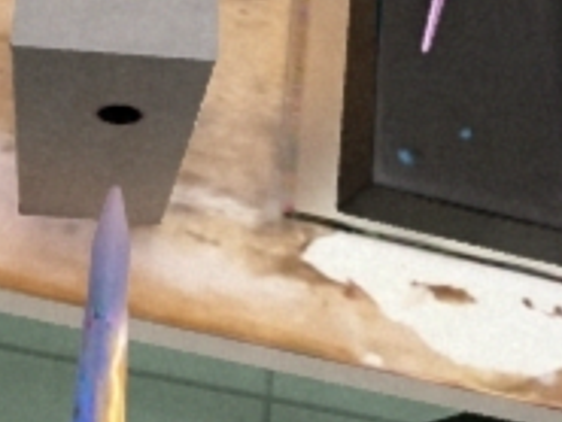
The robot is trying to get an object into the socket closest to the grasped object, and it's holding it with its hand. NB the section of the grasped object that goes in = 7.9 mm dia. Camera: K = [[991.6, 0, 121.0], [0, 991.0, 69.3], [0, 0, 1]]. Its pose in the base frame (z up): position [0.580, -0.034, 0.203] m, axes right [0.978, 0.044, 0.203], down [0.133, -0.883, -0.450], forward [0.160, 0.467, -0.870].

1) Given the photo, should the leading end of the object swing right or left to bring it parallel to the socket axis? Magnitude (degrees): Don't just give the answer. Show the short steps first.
Leading end at [115, 188]
30 mm back along its center line: [102, 362]
If it were straight, that would be at [106, 363]
The difference has a component of 3.8 px left
At about 6.19 px/mm, that's 3.8 / 6.19 = 0.6 mm
Its tail end leans asin(0.6 / 30) = 1° that way, so its leading end points right
So: Left, 1°
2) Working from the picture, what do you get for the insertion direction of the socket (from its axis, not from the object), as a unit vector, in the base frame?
[0.00, 1.00, 0.00]
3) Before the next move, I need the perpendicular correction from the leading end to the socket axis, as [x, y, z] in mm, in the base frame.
[0.9, 0.0, -4.5]
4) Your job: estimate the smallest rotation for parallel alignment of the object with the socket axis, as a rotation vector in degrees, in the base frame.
[0, 0, 1]
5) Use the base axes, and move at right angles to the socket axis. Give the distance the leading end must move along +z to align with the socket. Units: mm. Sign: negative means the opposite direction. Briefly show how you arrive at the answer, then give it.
Move right ≈ 0.1 mm, along [0.98, 0.00, 0.18]
Move farther from the camera ≈ 4.6 mm, along [0.18, 0.00, -0.98]
z: 0.1 × 0.18 + 4.6 × -0.98 = -4.5 mm
So: -4.5
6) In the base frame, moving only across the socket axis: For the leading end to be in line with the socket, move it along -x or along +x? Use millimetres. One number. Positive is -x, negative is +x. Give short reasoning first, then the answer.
Move right ≈ 0.1 mm, along [0.98, 0.00, 0.18]
Move farther from the camera ≈ 4.6 mm, along [0.18, 0.00, -0.98]
x: 0.1 × 0.98 + 4.6 × 0.18 = 0.9 mm
So: -0.9
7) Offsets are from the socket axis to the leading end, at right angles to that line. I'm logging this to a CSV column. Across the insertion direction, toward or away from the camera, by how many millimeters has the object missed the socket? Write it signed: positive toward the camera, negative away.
4.6
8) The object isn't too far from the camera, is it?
No, it isn't.
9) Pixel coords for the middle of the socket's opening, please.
[119, 114]
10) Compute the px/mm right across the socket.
5.3
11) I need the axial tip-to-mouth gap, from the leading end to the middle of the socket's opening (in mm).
16.5 mm
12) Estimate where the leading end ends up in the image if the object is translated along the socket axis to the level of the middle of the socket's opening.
[119, 104]
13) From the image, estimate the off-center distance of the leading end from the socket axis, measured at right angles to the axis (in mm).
4.6 mm
